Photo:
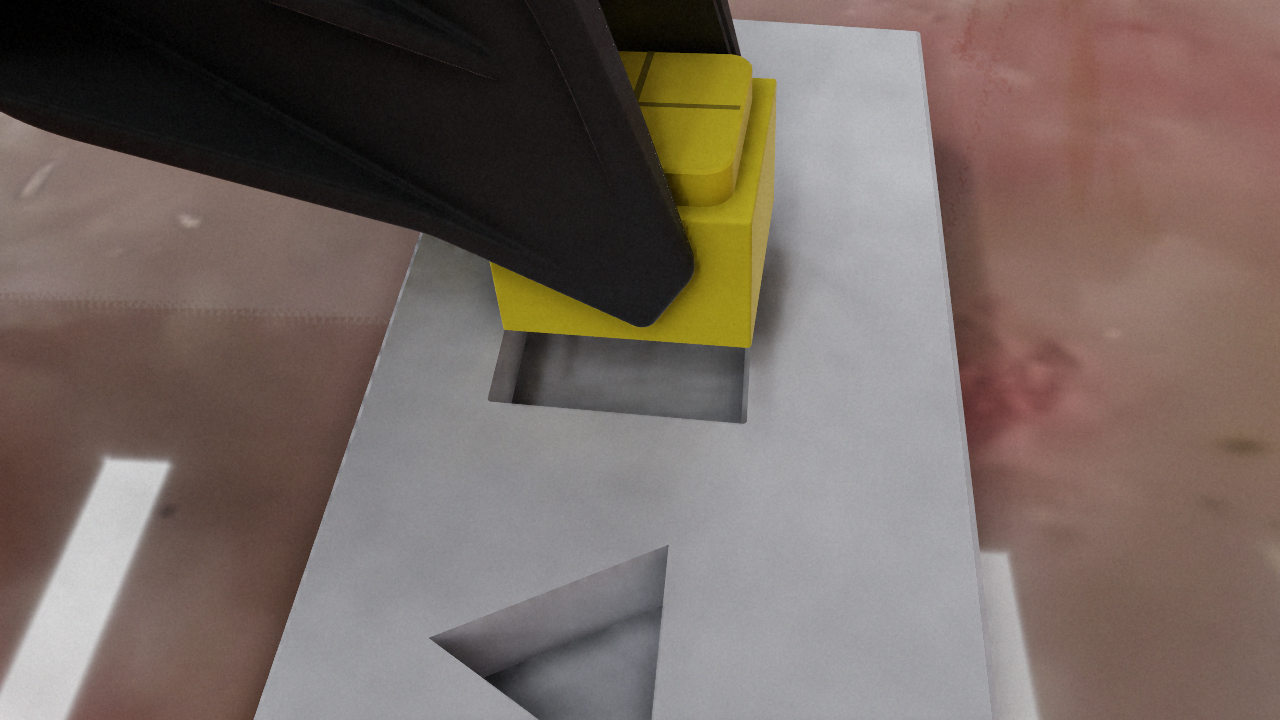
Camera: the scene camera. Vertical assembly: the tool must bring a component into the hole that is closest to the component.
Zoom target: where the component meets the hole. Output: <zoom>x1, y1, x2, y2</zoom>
<zoom>360, 70, 860, 570</zoom>
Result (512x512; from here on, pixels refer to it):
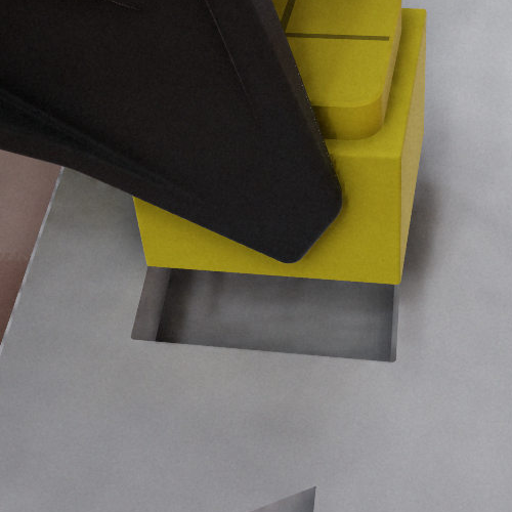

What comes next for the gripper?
Tilt the component's back end 4° right and 6° towards the camera, pivoting on its leading end. Turn it 4° counterclockwise, as seen from its back end. Move the component 2.1 mm left and 4.5 mm towards the camera. Then push it straight in.

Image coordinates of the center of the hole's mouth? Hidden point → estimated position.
(276, 253)

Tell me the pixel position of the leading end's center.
(293, 194)

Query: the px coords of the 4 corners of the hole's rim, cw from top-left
(174, 159), (405, 177), (396, 362), (129, 339)

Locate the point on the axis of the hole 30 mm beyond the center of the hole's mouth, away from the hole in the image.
(277, 74)

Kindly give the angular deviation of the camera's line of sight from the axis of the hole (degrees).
43

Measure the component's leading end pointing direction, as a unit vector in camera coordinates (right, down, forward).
[0.07, 0.72, 0.69]

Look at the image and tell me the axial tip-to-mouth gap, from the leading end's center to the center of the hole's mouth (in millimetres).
6.5

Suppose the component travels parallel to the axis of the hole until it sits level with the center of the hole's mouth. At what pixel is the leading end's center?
(292, 229)
